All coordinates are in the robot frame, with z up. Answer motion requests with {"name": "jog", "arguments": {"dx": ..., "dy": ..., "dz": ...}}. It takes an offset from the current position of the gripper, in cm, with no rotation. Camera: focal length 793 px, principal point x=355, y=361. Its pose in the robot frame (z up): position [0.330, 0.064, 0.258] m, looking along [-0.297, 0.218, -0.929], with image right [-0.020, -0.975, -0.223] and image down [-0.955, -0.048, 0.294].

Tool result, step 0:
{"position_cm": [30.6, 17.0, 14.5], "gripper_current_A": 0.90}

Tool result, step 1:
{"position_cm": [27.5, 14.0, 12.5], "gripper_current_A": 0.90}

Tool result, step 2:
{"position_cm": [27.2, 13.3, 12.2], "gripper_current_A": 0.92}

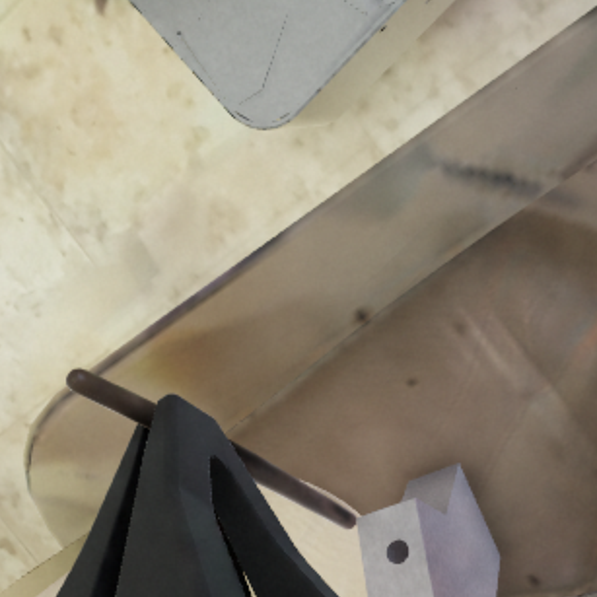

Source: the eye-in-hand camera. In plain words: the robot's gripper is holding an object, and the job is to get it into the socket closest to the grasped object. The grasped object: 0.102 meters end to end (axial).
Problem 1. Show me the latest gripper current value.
0.92 A

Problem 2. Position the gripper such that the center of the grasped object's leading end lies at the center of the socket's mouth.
{"name": "jog", "arguments": {"dx": -1.2, "dy": -1.1, "dz": -0.7}}
